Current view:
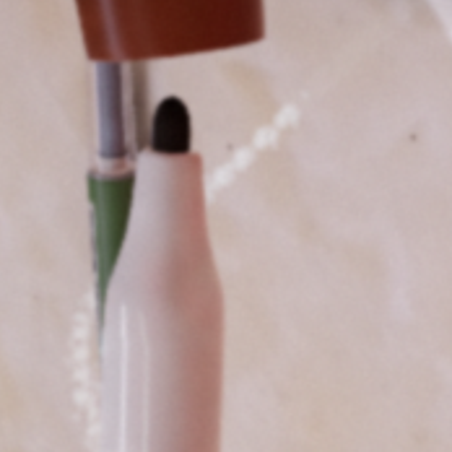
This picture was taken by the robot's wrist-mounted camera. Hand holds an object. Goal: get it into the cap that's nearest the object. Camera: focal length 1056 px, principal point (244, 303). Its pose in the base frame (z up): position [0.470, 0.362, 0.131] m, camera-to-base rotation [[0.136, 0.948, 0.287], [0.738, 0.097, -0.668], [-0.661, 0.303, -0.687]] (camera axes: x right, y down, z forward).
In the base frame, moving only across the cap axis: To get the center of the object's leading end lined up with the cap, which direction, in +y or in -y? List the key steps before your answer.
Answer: Move right ≈ 0.6 mm, along [0.02, 0.69, -0.72]
Move away from the camera ≈ -2.8 mm, along [-0.02, -0.72, -0.69]
y: 0.6 × 0.69 + -2.8 × -0.72 = 2.4 mm
Final answer: +y
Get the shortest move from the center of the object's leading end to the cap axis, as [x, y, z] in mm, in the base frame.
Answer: [0.1, 2.4, 1.4]
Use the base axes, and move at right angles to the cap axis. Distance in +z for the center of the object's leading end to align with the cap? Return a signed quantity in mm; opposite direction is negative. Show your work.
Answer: Move right ≈ 0.6 mm, along [0.02, 0.69, -0.72]
Move away from the camera ≈ -2.8 mm, along [-0.02, -0.72, -0.69]
z: 0.6 × -0.72 + -2.8 × -0.69 = 1.5 mm
Final answer: 1.5
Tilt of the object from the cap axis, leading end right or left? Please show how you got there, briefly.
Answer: Leading end at (172, 96)
20 mm back along its center line: (162, 391)
If it were straight, that would be at (212, 389)
The difference has a component of 49.4 px left
At about 14.61 px/mm, that's 49.4 / 14.61 = 3.4 mm
Its back end leans asin(3.4 / 20) = 10° that way, so its leading end points right
Final answer: right
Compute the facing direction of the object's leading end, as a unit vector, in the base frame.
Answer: [-0.98, 0.15, -0.12]
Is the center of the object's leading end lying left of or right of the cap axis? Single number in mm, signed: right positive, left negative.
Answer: -0.6
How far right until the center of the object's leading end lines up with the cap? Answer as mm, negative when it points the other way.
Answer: 0.6
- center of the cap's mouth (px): (177, 49)
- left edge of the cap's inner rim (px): (98, 59)
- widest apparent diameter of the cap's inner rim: 157 px
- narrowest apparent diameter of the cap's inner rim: 11 px
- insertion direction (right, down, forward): [-0.12, -0.95, -0.30]
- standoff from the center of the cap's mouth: 3.0 mm
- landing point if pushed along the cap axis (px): (166, 48)
